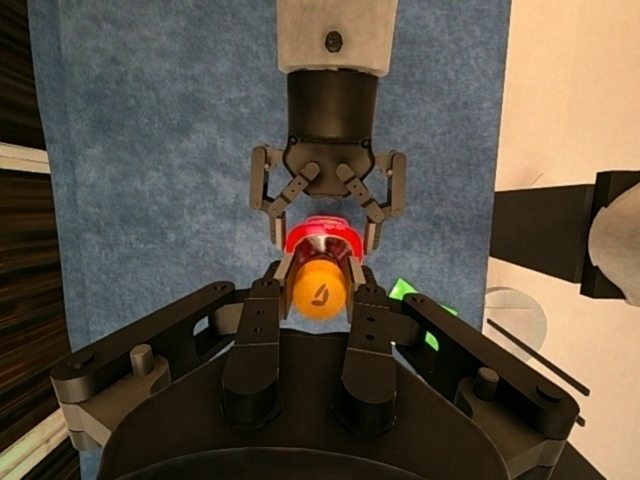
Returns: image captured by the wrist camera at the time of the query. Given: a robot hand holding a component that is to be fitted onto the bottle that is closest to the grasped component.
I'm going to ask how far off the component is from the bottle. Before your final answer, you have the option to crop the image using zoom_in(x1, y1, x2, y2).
zoom_in(270, 240, 370, 340)
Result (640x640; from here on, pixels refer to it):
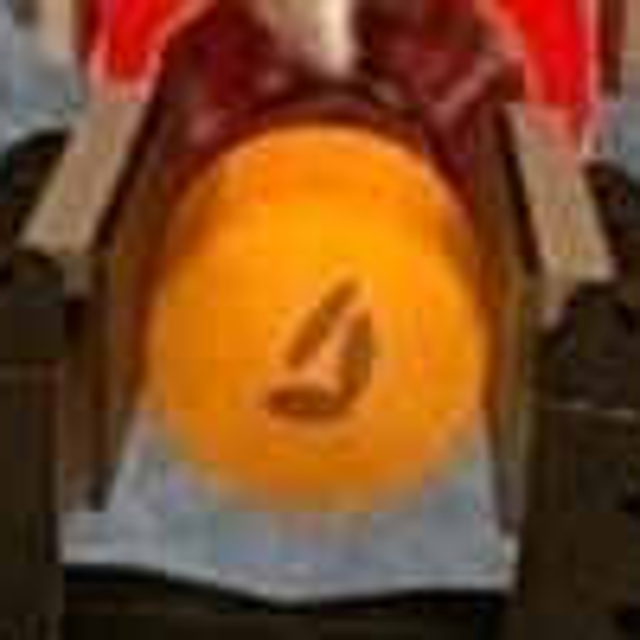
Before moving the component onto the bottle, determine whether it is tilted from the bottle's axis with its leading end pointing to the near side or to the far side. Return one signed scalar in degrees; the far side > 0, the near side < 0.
-8
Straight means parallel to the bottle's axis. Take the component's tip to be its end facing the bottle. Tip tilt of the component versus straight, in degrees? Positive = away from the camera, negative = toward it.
-8°
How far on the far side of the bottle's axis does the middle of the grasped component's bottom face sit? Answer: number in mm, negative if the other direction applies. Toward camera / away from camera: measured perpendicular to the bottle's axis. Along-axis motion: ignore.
2
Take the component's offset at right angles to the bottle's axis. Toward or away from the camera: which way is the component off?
Away from the camera
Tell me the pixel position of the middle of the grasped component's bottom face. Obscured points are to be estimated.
(320, 275)
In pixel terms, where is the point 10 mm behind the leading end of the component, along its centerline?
(318, 323)
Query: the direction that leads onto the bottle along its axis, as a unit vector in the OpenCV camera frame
[0.04, -0.13, 0.99]
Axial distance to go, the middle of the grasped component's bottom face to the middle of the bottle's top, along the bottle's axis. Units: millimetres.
4 mm
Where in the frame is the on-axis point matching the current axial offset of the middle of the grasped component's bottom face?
(326, 255)
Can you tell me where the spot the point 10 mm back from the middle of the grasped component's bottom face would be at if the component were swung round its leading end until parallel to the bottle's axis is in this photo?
(316, 307)
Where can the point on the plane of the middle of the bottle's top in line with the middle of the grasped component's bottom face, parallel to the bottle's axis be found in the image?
(322, 262)
